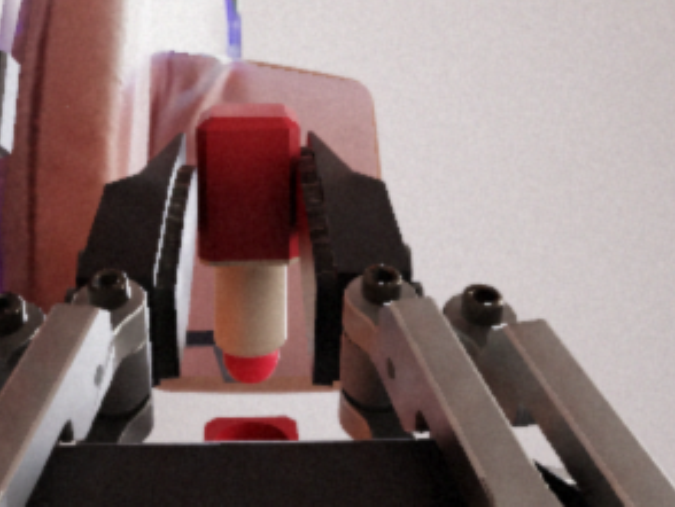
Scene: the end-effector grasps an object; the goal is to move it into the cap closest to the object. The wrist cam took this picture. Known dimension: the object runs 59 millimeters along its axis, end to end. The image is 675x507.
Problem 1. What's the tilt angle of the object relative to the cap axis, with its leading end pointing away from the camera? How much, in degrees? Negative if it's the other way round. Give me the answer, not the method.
-2
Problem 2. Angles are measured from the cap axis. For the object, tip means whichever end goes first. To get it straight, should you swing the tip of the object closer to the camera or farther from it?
farther
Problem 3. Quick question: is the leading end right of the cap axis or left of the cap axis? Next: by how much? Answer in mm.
right, 0.1 mm
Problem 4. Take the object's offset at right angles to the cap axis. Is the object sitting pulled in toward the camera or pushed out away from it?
Pushed out away from the camera, 4.4 mm.
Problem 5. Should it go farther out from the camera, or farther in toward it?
Farther in toward the camera, 4.4 mm.
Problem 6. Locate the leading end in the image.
[251, 379]
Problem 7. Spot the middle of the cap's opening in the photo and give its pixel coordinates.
[251, 445]
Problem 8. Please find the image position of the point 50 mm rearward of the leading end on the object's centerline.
[248, 153]
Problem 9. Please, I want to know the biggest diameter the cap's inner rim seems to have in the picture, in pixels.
78 px
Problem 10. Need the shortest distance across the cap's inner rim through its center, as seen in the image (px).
48 px
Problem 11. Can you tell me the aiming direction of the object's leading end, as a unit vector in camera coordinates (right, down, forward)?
[0.00, 0.99, 0.13]
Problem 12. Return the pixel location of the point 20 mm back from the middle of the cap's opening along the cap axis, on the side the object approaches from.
[250, 358]
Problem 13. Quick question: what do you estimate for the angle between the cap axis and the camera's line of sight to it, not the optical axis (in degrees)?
56 deg
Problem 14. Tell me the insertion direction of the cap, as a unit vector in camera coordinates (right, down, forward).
[0.00, 0.99, 0.16]
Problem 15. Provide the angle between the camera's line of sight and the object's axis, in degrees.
61 deg
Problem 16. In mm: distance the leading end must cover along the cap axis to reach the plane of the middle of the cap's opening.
12.7 mm
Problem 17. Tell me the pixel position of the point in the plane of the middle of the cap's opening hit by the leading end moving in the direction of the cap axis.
[251, 432]
